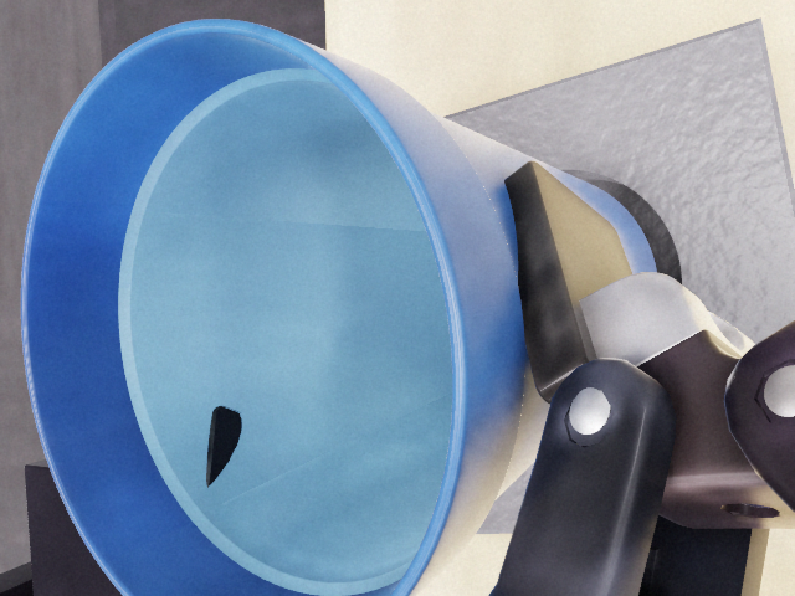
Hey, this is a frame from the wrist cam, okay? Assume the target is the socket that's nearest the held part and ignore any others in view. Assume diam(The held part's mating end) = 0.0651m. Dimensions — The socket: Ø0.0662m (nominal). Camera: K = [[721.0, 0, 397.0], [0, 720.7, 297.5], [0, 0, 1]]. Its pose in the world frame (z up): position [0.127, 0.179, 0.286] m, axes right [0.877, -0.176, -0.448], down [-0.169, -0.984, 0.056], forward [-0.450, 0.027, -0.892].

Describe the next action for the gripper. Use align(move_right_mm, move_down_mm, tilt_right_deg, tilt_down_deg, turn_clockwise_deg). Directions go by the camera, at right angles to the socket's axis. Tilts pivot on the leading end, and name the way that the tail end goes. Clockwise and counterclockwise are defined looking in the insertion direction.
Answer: align(-0.8, -0.2, 8, -1, 0)
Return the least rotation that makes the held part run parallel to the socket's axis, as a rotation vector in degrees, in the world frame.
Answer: [0, 8, 0]
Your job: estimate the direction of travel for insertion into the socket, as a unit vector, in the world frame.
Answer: [0.00, 0.00, -1.00]
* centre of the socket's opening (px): (560, 284)
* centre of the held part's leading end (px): (546, 288)
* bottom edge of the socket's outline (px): (558, 397)
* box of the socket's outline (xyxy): [454, 169, 681, 398]
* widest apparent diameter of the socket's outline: 229 px
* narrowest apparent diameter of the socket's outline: 226 px
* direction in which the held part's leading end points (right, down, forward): [0.57, -0.08, 0.82]
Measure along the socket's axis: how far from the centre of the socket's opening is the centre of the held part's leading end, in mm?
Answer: Can't tell exactly from nearly end-on: about 2 to 24 mm. A look from the side would help.
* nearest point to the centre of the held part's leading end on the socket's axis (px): (543, 287)
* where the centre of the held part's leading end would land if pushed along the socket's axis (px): (563, 285)
